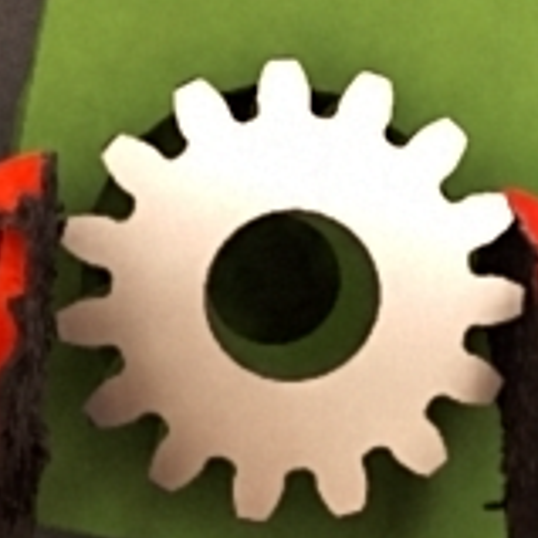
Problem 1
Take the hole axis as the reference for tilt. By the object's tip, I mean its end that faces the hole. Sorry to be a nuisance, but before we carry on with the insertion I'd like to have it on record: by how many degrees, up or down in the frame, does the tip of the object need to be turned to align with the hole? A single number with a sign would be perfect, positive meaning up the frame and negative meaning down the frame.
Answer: +4°
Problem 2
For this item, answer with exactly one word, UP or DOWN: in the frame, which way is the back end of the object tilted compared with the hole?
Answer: UP
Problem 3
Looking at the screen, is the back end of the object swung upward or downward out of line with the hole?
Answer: upward
